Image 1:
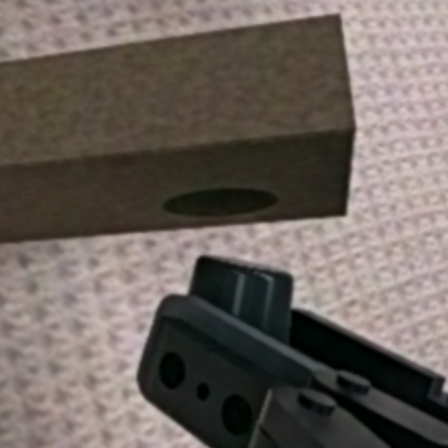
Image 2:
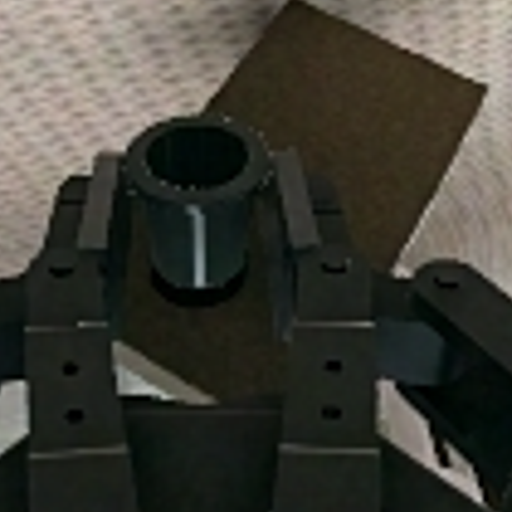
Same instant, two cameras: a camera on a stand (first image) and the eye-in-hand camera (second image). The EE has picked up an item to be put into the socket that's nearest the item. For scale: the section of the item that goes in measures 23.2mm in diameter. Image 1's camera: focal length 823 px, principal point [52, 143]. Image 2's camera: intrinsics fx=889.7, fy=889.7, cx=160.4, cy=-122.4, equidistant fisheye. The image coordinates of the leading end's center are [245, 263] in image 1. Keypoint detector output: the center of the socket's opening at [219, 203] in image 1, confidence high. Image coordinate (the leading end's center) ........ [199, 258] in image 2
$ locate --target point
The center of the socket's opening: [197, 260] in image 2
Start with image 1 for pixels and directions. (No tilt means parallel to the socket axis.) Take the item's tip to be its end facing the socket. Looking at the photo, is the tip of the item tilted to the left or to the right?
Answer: To the right.
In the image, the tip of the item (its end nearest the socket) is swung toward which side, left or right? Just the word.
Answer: right
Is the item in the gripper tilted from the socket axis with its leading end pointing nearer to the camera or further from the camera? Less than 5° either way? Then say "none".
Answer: nearer
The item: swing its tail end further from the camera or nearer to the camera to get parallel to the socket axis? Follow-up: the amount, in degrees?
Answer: nearer, 14°
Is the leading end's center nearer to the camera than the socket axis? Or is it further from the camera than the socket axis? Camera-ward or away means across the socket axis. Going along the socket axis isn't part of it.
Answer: nearer
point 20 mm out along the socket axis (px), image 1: [227, 294]
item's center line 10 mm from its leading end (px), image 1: [237, 310]
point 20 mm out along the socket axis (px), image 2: [198, 224]
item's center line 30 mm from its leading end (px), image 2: [196, 156]
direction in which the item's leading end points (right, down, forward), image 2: [0.04, 0.93, 0.36]
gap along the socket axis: 14 mm
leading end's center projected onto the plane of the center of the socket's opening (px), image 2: [198, 282]
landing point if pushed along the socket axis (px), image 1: [239, 198]
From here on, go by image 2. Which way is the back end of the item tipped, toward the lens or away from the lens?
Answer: Away from the lens
